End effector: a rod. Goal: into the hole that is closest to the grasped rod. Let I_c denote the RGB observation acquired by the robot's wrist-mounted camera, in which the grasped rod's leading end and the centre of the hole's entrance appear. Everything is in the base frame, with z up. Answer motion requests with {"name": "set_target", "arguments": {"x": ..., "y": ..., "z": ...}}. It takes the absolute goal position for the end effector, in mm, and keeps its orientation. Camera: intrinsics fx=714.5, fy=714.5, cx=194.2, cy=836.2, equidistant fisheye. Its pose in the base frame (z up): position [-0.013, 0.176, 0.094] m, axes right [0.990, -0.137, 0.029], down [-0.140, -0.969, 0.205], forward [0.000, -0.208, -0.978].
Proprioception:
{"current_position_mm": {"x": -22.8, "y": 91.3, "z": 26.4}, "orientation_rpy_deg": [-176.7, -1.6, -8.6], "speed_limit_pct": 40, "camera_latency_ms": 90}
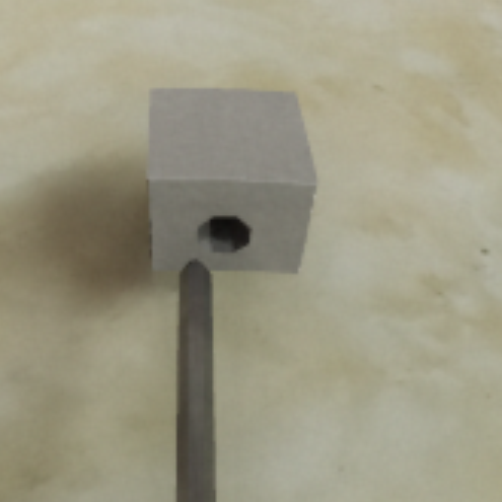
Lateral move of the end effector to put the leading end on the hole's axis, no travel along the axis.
{"name": "set_target", "arguments": {"x": -18.1, "y": 91.1, "z": 28.0}}

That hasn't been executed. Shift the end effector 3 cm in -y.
{"name": "set_target", "arguments": {"x": -22.8, "y": 61.3, "z": 26.4}}
